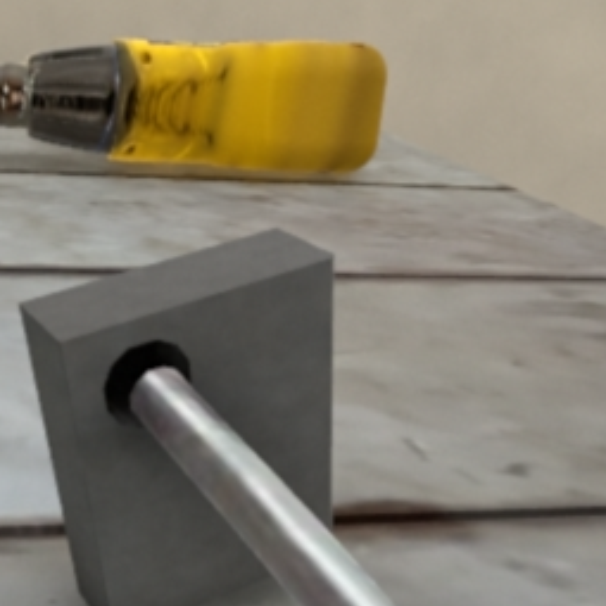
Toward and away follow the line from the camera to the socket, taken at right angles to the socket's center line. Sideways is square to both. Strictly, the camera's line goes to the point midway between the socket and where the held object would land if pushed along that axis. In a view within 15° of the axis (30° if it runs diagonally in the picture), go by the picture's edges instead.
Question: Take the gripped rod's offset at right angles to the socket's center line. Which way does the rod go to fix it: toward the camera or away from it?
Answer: Toward the camera, 1 mm.
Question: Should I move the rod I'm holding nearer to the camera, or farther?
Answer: I should move it nearer.
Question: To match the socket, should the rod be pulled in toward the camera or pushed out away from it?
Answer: Pulled in
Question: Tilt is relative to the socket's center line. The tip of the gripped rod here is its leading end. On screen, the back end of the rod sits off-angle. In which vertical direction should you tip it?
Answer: Up
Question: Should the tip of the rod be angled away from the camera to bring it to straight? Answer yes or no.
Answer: yes
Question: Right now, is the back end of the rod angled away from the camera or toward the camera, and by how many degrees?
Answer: Away from the camera, 7 degrees
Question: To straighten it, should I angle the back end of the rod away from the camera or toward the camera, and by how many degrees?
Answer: Toward the camera, 7 degrees
